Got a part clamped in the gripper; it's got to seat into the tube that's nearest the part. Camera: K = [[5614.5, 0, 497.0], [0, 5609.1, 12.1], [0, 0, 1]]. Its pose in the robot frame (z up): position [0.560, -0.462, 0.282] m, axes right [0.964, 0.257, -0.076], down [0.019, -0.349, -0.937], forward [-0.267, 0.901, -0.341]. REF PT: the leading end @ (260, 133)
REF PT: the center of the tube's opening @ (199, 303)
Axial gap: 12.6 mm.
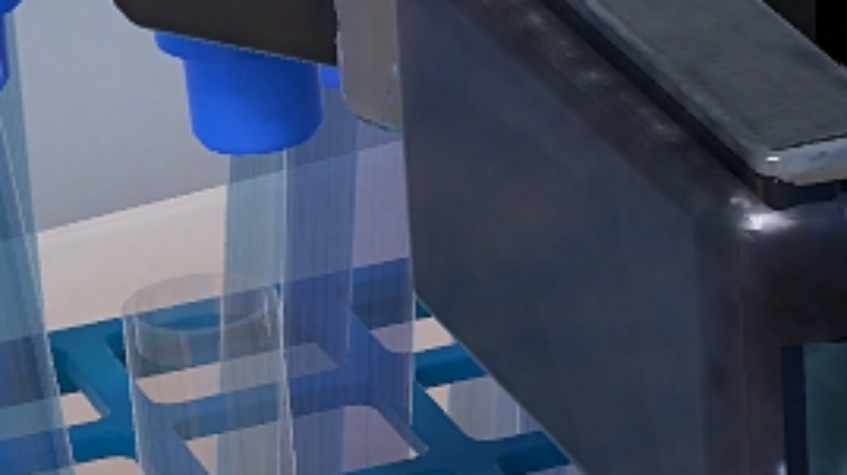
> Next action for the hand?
Shift the part 6 mm to the left and 1 mm toward the viewer. Then push it straight in.
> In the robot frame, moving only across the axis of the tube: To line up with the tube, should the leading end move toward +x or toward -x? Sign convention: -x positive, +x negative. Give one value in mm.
5
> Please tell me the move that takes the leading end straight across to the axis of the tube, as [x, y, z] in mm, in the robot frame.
[-5.0, -3.0, 0.0]
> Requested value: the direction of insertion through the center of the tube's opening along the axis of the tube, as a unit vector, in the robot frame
[0.00, 0.00, -1.00]
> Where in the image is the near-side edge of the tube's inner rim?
(202, 329)
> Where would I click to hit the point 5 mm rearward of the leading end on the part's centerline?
(251, 70)
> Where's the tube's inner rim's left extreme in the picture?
(133, 310)
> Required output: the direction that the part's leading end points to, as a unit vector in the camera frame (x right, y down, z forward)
[0.11, 0.93, 0.34]
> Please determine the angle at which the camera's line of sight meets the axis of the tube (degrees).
67 deg
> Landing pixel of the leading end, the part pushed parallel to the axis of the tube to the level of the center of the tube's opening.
(275, 290)
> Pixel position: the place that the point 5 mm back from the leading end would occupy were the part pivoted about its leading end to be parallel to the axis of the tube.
(254, 70)
